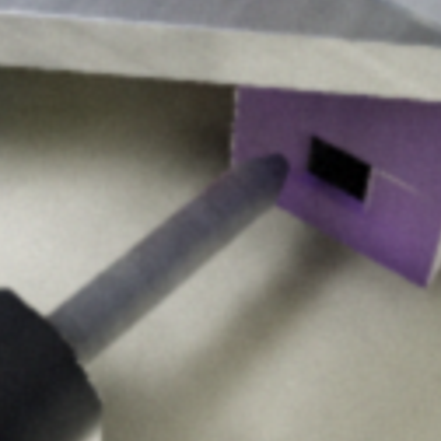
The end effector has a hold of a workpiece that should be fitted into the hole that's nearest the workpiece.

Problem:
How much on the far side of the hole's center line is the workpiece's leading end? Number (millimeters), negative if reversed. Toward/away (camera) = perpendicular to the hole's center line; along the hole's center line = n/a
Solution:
-2.0
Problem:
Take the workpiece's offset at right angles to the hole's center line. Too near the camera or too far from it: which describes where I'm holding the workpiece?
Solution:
Too near the camera.
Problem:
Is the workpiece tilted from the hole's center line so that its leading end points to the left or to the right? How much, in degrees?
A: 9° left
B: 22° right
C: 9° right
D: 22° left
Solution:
C
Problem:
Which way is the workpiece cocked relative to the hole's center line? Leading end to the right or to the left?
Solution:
right
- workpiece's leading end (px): (283, 161)
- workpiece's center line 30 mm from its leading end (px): (31, 370)
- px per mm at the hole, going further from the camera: 6.0
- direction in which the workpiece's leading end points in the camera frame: [0.67, -0.45, 0.59]
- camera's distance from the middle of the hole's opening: 11.8 cm
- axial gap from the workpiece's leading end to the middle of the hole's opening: 3.8 mm
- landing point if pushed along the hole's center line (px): (305, 133)
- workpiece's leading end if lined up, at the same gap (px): (313, 200)
